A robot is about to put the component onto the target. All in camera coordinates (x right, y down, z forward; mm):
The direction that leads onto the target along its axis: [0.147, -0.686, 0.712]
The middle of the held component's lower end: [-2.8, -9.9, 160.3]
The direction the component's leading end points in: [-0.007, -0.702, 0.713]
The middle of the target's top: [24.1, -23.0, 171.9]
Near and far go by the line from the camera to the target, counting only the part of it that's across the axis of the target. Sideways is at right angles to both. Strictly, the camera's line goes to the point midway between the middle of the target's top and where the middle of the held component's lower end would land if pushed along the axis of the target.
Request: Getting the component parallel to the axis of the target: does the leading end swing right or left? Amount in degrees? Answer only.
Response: right, 9 degrees
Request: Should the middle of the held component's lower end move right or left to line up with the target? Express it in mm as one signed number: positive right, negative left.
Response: 24
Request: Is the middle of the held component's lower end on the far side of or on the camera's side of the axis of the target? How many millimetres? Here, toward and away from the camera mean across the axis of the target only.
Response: far side, 3 mm
